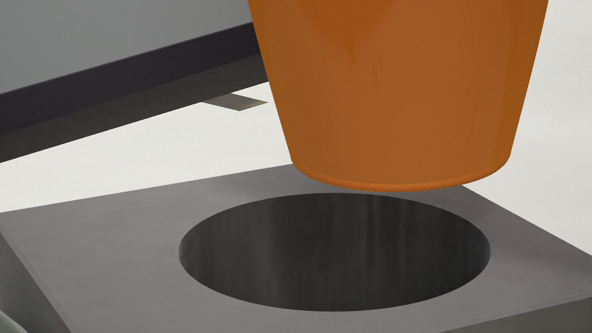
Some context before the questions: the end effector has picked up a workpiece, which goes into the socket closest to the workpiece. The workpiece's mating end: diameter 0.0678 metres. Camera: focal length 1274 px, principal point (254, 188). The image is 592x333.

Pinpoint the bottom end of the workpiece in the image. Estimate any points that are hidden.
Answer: (399, 158)
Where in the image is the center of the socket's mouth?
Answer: (333, 245)
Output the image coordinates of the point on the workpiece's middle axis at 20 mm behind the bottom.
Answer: (398, 76)
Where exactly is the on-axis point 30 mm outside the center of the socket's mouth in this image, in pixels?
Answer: (332, 116)
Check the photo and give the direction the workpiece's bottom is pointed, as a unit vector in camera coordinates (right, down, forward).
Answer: [0.05, 0.94, 0.33]
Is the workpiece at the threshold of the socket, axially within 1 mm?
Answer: No
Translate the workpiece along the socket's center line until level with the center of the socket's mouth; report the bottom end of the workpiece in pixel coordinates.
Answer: (399, 206)
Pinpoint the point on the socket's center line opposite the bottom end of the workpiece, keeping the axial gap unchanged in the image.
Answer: (333, 194)
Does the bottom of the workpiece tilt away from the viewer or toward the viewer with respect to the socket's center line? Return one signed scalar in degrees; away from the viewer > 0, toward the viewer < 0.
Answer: 0
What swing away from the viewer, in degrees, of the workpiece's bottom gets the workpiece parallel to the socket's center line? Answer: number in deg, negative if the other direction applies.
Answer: 0
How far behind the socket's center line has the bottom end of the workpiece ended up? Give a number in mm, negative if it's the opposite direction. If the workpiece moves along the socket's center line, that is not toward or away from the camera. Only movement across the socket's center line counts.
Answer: 25.2
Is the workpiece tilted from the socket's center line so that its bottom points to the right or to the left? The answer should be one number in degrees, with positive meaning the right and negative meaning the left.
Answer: 2
